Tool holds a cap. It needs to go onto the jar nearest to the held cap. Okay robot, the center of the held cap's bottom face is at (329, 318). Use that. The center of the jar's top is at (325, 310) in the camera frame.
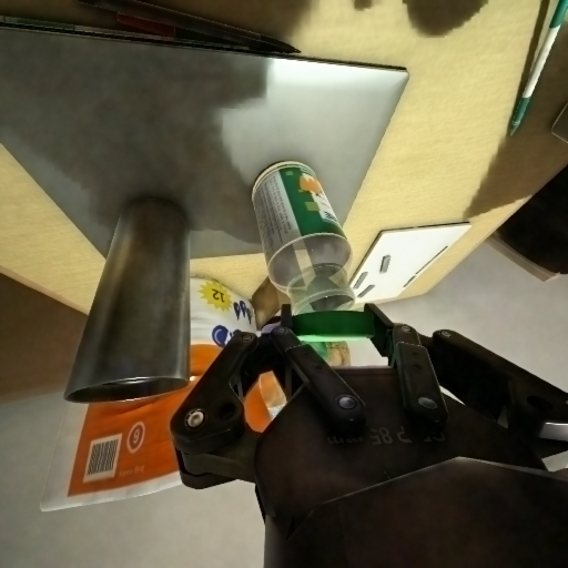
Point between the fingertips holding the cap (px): (326, 311)
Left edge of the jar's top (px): (295, 319)
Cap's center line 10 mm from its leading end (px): (330, 332)
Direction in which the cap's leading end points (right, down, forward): [-0.01, -0.95, 0.32]
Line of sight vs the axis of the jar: 68.7°
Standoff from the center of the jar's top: 15 mm
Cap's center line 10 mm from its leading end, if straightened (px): (334, 331)

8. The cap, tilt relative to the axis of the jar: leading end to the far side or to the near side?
Near side

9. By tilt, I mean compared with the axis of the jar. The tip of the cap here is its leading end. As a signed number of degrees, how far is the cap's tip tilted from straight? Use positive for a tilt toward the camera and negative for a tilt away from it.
+9.3°

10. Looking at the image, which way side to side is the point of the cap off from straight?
Right

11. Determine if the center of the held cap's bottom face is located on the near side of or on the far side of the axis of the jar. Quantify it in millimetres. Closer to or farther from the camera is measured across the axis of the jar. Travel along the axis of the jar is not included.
Unclear from this view: somewhere between 21 mm to the near side and 10 mm to the near side. A closer look or another angle would help.
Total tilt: 17.2°
